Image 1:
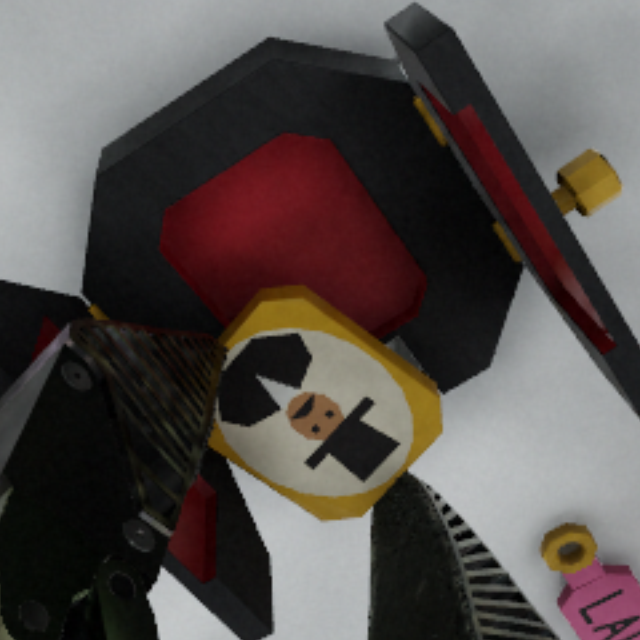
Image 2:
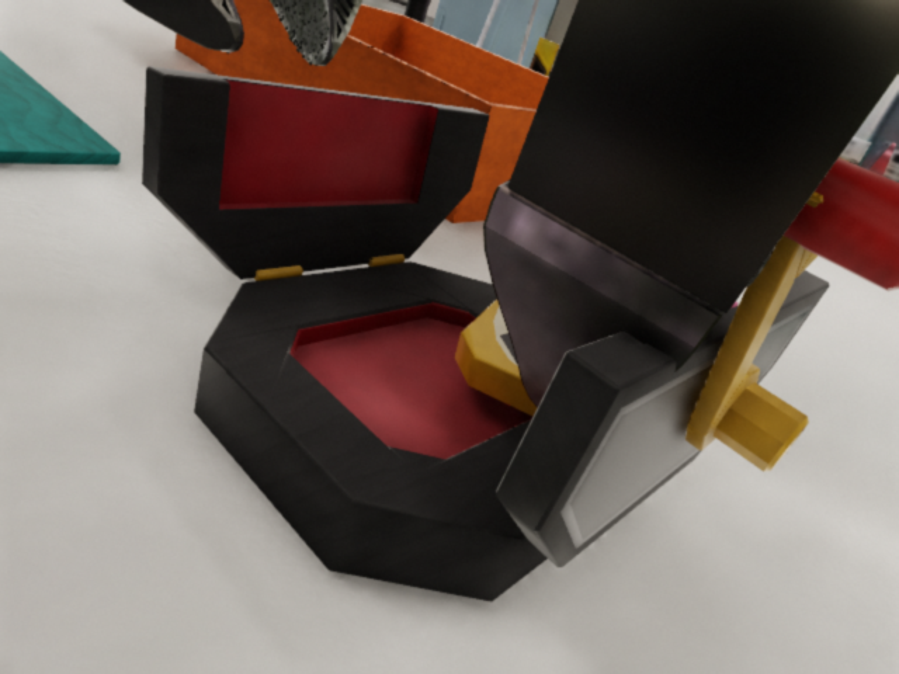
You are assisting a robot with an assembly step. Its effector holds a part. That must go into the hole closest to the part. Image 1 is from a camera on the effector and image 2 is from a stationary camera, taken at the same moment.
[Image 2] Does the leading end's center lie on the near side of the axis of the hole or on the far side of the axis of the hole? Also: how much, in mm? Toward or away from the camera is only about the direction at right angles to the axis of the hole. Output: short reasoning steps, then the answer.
Image 2: leading end at [571, 358], hole at [437, 364]
Image 1: leading end at [312, 398], hole at [297, 266]
Let g be the gap along the axis, d the offset away from image 2's camera, and s the offset to the right in image 2
s ≈ 24.4 mm
In image 2 it looks 10.6 mm out along the axis: 0.86 g + 0.5 d - 0.06 s = 10.6
In image 1 it looks -1.6 mm across the axis (right is positive): 0.8 d - 0.6 s = -1.6
Solving: g = 4.6 mm, d = 16.3 mm
So: far side, 16.3 mm
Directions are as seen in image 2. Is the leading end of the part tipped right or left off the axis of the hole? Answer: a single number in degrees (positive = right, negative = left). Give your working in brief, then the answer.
Leading end at [571, 358]
10 mm back along its center line: [585, 318]
If it were straight, that would be at [590, 318]
The difference has a component of 4.3 px left
At about 5.0 px/mm, that's 4.3 / 5.0 = 0.9 mm
Its rear end leans asin(0.9 / 10) = 5° that way, so its leading end points right
So: 5
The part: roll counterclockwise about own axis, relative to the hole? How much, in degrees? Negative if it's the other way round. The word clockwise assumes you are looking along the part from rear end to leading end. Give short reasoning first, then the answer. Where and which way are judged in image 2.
Across its leading end, its midline runs from [491, 322] to [658, 396]
Matched to the hole, that would run from [504, 314] to [648, 408]
So it's rolled about 17° counterclockwise
So: 17
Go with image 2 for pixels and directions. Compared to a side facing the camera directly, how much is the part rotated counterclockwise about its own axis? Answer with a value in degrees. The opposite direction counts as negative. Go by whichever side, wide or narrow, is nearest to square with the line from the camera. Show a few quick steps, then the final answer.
Across its leading end, its midline runs from [491, 322] to [658, 396]
Square to the camera, that would run from [487, 328] to [660, 390]
So it's rolled about 8° clockwise
So: -8
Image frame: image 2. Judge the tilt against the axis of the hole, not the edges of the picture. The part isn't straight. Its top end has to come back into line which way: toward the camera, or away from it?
away
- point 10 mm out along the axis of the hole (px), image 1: [301, 291]
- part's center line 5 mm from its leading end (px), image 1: [313, 410]
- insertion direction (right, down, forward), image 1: [-0.12, -0.46, 0.88]
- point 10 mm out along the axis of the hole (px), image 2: [453, 320]
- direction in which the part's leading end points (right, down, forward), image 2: [-0.19, 0.82, 0.55]
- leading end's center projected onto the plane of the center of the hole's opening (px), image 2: [563, 374]
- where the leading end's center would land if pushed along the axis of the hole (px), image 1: [310, 386]
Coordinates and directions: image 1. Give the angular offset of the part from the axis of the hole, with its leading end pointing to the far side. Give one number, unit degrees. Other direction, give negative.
8
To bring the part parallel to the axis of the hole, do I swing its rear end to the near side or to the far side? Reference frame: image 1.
far side
